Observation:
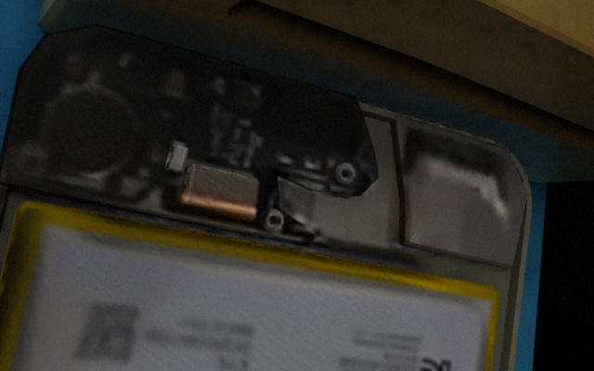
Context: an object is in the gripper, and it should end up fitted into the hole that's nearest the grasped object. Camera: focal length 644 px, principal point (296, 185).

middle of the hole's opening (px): (481, 98)
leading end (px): (320, 90)
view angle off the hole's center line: 73°
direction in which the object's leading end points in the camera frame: [0.17, -0.97, 0.14]
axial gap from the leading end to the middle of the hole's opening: 3 mm
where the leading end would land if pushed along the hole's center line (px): (324, 69)
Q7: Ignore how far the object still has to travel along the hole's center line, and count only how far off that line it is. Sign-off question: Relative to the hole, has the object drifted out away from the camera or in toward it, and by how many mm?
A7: In toward the camera, 5 mm
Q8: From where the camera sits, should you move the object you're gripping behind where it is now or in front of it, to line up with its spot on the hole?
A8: Behind
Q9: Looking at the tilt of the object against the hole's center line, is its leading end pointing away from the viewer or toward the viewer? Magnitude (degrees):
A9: 1° away
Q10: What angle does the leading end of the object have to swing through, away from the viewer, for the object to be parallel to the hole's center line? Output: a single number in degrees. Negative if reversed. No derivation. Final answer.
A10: -1
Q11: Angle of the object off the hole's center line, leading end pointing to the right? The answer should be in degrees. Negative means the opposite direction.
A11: 1
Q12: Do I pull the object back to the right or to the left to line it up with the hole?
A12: right
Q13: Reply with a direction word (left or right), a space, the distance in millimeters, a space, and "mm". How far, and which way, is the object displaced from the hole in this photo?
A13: left 22 mm
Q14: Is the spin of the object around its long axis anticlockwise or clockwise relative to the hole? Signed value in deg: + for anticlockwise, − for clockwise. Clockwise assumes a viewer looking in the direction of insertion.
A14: 10
